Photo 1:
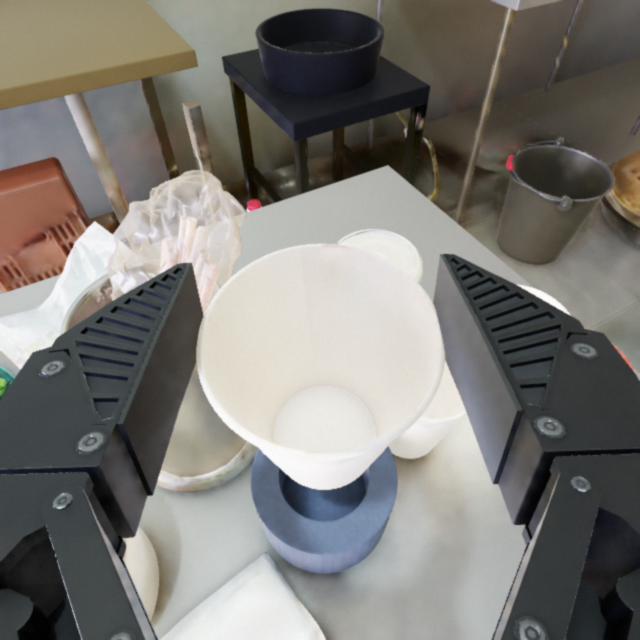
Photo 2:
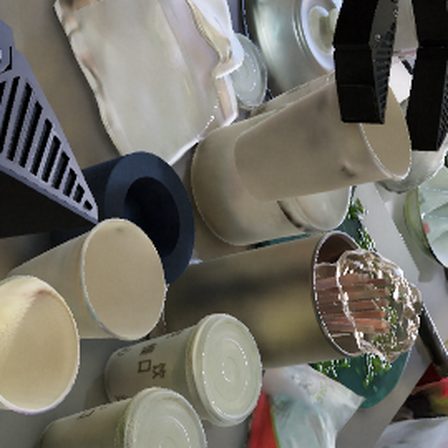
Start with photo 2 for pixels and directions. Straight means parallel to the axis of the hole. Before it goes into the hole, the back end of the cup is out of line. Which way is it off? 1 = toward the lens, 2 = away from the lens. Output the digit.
2
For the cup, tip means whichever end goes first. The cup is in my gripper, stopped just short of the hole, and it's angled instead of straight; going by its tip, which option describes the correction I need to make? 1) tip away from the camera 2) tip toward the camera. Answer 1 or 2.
1
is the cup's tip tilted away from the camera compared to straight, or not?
no
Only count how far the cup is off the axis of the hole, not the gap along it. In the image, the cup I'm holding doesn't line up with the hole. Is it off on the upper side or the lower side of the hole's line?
upper
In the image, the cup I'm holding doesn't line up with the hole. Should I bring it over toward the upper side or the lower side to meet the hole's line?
lower
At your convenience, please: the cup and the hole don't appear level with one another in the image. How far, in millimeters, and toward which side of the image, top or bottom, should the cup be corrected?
Toward the bottom, 16.5 mm
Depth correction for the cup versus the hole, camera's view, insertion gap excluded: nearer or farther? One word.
nearer
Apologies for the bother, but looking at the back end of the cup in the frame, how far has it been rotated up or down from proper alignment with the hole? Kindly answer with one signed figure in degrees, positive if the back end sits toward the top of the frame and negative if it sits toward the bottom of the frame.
+6°
